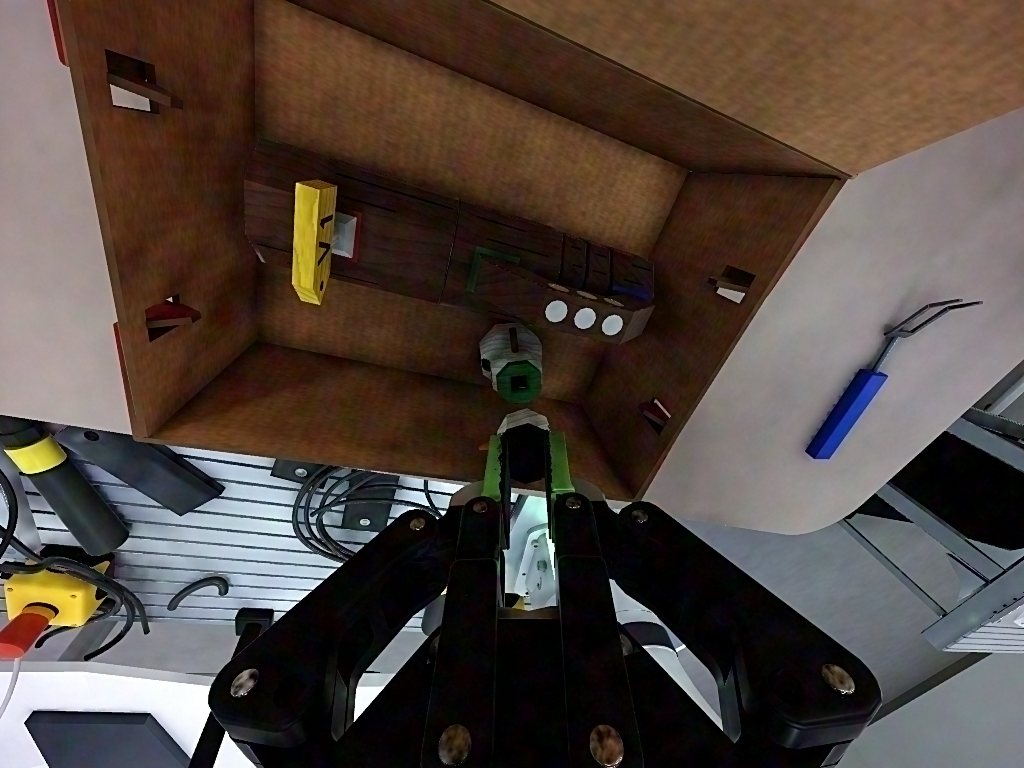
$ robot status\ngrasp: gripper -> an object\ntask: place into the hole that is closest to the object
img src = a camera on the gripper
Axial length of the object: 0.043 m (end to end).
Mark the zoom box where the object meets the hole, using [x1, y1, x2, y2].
[470, 350, 580, 460]
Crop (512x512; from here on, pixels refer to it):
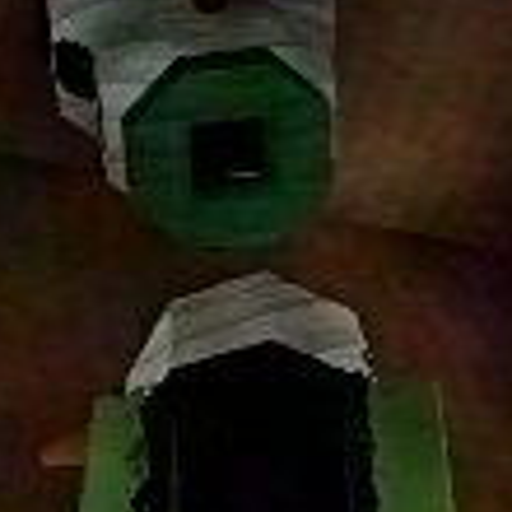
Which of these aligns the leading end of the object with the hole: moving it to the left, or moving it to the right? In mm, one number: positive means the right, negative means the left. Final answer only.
2.6
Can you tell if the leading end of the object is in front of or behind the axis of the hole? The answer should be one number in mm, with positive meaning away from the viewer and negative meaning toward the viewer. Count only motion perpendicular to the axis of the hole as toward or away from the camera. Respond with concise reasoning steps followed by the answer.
Leading end at (249, 297), hole at (231, 159)
Gap along the axis ≈ 20.9 mm
Pushed straight in, it lands at (220, 198)
Its miss has a component of 34.5 px away from the viewer
Scale that way ≈ 7.0 px/mm
Offset = 34.5 / 7.0 = 4.9 mm
Answer: 4.9
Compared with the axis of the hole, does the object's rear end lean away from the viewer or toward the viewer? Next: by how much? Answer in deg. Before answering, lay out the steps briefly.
Leading end at (249, 297)
30 mm back along its center line: (259, 458)
If it were straight, that would be at (300, 475)
The difference has a component of 25.0 px toward the viewer
At about 7.88 px/mm, that's 25.0 / 7.88 = 3.2 mm
Its rear end leans asin(3.2 / 30) = 6° that way, so its leading end points away from the viewer
Answer: 6 degrees toward
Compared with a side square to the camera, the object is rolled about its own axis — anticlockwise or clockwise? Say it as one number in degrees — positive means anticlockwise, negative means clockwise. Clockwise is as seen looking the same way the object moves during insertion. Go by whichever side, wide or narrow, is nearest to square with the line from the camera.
15
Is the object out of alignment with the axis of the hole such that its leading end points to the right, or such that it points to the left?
right
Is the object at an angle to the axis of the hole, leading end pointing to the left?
no
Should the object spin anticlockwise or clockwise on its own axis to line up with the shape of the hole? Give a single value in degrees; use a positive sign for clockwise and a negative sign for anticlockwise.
16
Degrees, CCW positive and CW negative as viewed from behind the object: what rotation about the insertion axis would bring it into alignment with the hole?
-16°
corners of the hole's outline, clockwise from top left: (186, 127), (272, 117), (274, 191), (190, 200)
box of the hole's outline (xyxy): [186, 117, 274, 200]
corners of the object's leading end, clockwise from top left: (210, 281), (268, 264), (286, 313), (229, 330)
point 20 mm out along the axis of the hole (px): (259, 251)
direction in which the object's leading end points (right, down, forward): [-0.01, -0.44, 0.90]
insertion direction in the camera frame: [-0.14, -0.50, 0.85]
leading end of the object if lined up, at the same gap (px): (261, 255)
